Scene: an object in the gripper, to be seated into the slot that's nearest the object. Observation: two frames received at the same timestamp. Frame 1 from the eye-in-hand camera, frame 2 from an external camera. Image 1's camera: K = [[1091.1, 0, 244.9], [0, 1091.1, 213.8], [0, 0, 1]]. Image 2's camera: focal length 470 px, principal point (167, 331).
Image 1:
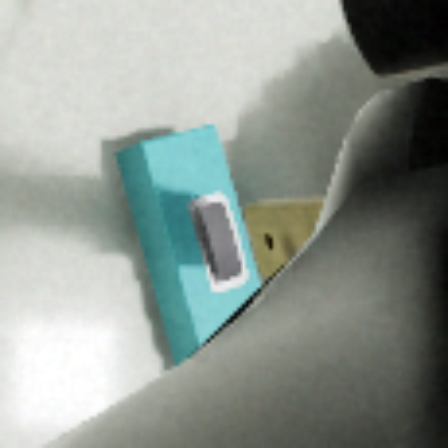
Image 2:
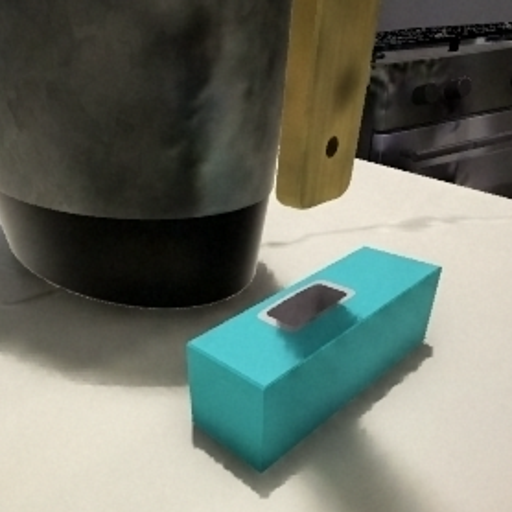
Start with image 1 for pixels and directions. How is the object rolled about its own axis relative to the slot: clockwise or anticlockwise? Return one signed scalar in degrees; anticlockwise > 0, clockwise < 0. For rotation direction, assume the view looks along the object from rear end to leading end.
0

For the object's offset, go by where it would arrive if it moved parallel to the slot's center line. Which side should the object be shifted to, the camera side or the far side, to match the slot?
The camera side, 1.5 mm.

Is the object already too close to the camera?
No
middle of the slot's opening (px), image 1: (219, 241)
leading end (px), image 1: (261, 237)
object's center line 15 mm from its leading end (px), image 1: (283, 237)
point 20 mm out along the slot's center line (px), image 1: (244, 239)
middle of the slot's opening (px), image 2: (306, 303)
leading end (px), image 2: (310, 202)
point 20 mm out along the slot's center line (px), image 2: (311, 238)
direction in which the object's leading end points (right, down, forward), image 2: [0.04, 0.85, 0.52]
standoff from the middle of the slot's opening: 29.2 mm
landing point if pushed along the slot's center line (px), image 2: (302, 301)
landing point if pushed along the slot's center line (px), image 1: (223, 241)

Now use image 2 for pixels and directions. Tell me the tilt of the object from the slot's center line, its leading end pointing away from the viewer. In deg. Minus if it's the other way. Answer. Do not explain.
-2

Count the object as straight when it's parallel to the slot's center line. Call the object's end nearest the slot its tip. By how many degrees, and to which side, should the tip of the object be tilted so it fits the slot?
3° to the right

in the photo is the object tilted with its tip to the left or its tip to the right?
left
